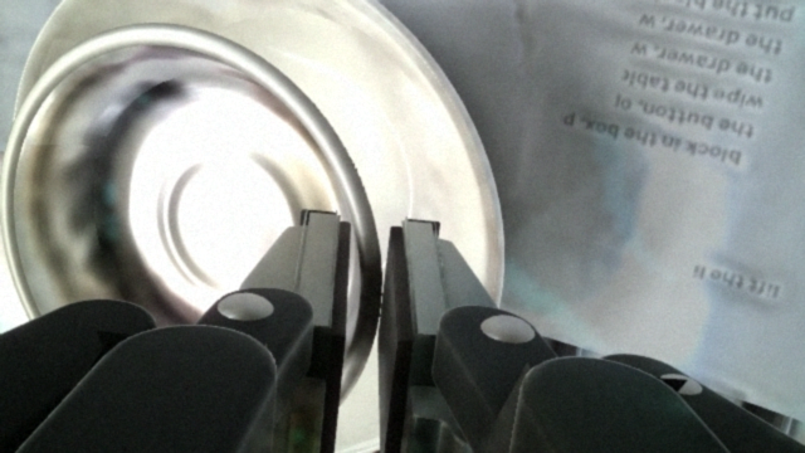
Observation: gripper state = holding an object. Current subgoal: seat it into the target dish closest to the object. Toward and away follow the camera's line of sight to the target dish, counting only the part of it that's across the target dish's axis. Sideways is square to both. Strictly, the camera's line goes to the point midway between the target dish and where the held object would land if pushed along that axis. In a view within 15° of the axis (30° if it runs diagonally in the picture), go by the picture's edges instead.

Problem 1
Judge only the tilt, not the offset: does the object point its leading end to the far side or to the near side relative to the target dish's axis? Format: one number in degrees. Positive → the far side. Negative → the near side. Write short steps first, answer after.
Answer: If it were straight, the object would be seen about 40° from end-on
It's seen about 37° from end-on
Its tail end leans 40 - 37 = 3° to the near side, so its leading end points to the far side
So: 3

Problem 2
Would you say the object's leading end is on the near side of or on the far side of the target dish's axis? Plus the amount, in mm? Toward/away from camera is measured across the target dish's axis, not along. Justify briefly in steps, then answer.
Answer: Leading end at (231, 226), target dish at (231, 225)
Gap along the axis ≈ 14.3 mm
Pushed straight in, it lands at (278, 197)
Its miss has a component of 54.4 px to the near side
Scale that way ≈ 4.5 px/mm
Offset = 54.4 / 4.5 = 12.1 mm
So: Near side, 12.1 mm

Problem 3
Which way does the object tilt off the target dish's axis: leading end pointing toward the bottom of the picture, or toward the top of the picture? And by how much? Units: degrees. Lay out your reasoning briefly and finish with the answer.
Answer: Leading end at (231, 226)
10 mm back along its center line: (194, 243)
If it were straight, that would be at (193, 248)
The difference has a component of 4.3 px toward the top of the picture
At about 6.75 px/mm, that's 4.3 / 6.75 = 0.6 mm
Its tail end leans asin(0.6 / 10) = 3° that way, so its leading end points toward the bottom of the picture
So: Down, 3°

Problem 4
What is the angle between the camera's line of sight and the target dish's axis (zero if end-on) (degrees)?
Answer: 40°

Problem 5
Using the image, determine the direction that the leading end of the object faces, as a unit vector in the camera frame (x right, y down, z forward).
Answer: [0.38, -0.26, 0.89]

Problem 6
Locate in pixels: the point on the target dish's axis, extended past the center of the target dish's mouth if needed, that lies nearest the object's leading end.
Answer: (182, 254)
